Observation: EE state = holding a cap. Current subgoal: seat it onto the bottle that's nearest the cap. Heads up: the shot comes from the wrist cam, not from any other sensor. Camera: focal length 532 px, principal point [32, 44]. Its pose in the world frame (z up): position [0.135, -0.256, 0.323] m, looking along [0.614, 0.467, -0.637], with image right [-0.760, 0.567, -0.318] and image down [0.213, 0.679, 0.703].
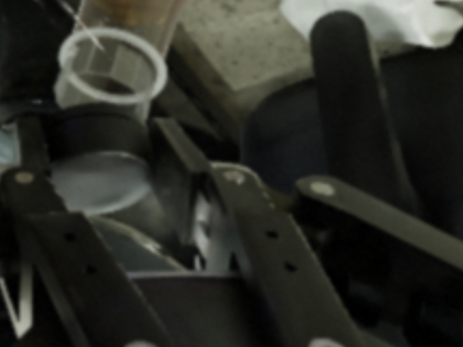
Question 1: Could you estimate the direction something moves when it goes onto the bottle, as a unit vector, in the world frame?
[0.00, 0.00, -1.00]
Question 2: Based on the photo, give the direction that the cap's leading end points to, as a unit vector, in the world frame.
[0.33, -0.17, -0.93]
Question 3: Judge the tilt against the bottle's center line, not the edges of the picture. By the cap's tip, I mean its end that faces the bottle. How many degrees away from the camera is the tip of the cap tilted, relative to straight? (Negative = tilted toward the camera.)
5.6°
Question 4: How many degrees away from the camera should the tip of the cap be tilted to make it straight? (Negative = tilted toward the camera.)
-5.6°
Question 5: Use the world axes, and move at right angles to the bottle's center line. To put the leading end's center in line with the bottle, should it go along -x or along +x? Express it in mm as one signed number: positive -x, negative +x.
+1.8
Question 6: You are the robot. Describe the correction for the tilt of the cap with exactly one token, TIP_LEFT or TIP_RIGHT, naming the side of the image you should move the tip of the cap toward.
TIP_RIGHT
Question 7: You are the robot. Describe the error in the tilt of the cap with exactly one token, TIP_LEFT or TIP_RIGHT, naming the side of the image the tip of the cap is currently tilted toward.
TIP_LEFT
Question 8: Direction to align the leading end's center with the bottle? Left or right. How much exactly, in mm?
0.1 mm right
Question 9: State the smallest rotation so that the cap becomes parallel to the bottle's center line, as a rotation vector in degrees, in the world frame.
[10, 19, 0]
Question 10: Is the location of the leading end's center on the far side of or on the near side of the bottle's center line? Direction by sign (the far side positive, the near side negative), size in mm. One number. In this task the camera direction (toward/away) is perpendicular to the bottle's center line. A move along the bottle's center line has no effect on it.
+2.5
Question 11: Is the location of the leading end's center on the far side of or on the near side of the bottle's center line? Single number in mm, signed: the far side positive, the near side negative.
+2.5
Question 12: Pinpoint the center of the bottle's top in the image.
[99, 103]
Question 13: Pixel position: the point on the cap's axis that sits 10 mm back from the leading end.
[92, 163]
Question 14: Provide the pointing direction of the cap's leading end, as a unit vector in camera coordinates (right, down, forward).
[-0.05, -0.70, 0.71]
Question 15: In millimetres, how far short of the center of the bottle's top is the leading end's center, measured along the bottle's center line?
13.1 mm
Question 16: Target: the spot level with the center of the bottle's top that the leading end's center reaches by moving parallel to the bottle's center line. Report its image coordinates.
[98, 107]
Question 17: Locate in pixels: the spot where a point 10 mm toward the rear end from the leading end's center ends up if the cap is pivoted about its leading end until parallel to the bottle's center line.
[80, 163]
